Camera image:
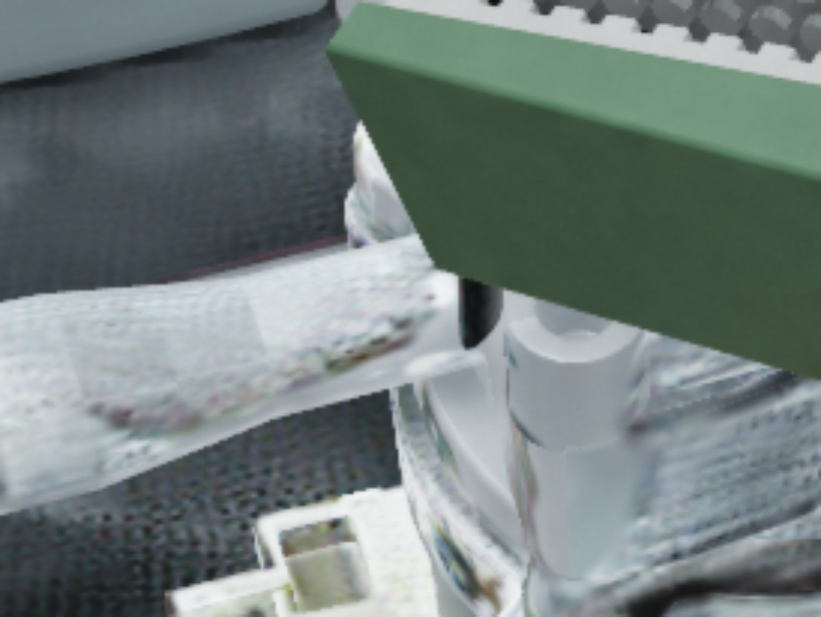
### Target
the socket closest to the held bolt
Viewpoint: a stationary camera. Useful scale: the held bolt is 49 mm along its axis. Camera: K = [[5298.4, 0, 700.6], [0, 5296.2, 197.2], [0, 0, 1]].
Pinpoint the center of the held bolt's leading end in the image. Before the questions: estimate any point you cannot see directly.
[481, 325]
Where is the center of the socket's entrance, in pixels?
[576, 305]
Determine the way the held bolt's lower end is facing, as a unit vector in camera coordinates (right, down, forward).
[-0.03, 0.56, 0.82]
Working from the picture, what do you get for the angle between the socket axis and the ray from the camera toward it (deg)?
40°
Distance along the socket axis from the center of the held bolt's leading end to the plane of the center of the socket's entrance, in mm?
9 mm
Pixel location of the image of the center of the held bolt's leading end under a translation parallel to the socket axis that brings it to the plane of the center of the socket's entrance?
[486, 396]
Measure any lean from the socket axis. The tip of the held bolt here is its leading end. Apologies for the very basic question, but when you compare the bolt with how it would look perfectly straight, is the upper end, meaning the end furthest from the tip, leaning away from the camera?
No
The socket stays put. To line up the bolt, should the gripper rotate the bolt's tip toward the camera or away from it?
Rotate the tip 7° toward the camera.
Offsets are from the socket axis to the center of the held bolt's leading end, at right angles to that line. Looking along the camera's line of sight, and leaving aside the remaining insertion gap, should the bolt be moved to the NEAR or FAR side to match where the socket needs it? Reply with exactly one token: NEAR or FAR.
FAR
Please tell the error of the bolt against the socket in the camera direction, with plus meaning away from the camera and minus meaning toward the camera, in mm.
-9 mm
